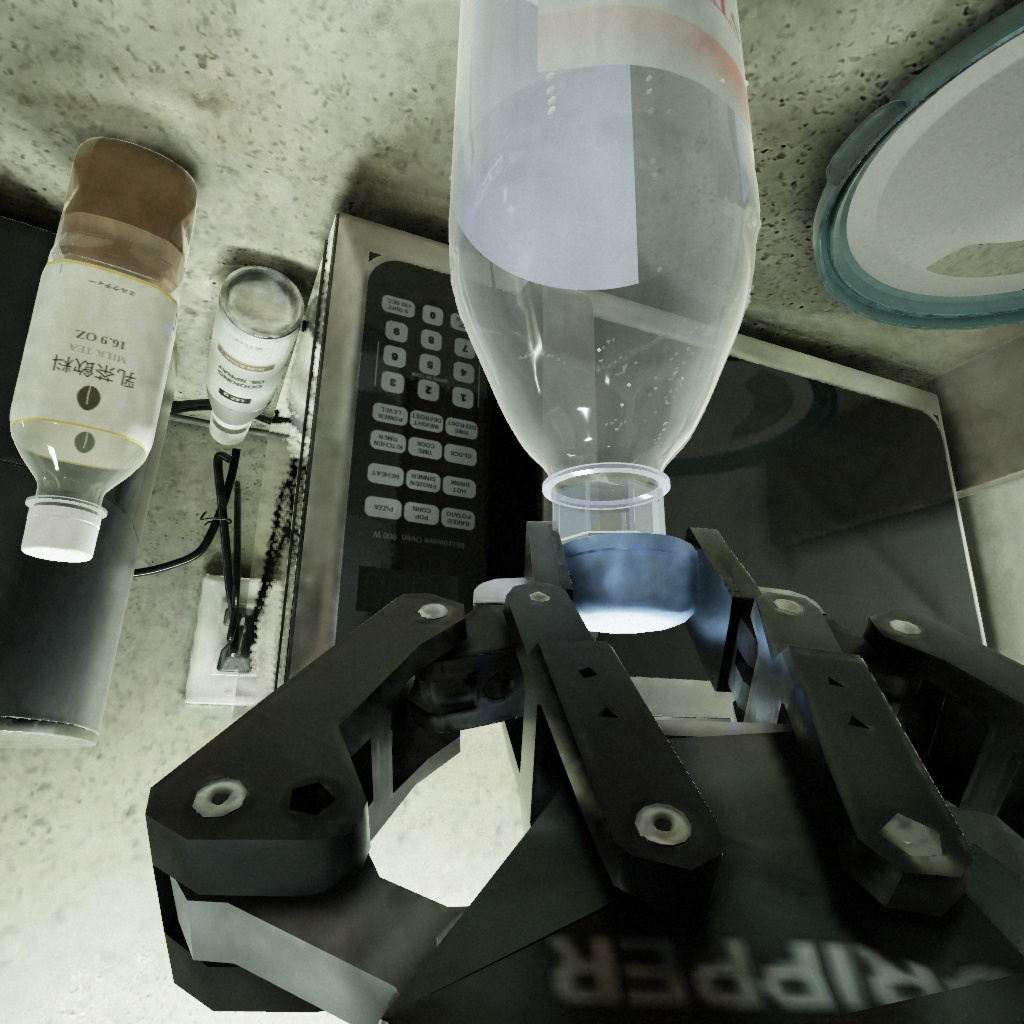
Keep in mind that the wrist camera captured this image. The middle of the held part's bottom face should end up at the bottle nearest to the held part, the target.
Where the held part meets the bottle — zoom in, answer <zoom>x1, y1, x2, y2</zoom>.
<zoom>500, 410, 760, 670</zoom>
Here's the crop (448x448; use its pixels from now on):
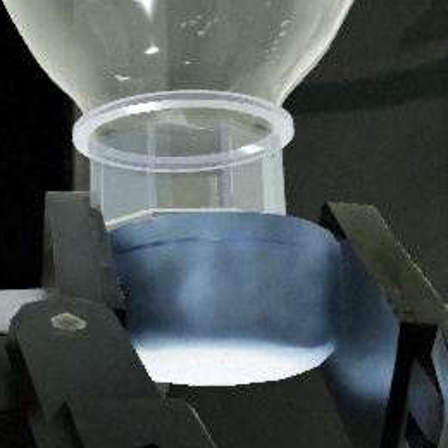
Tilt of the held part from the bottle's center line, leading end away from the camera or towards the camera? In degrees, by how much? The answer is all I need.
3 deg away
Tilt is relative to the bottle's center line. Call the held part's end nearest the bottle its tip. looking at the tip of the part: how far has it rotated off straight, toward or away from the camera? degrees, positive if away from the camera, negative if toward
+3°
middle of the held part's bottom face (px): (211, 247)
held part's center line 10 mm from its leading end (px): (214, 320)
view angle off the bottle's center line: 75 deg
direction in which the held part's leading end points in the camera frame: [0.02, -0.93, 0.36]
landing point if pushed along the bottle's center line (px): (211, 235)
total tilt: 3 deg
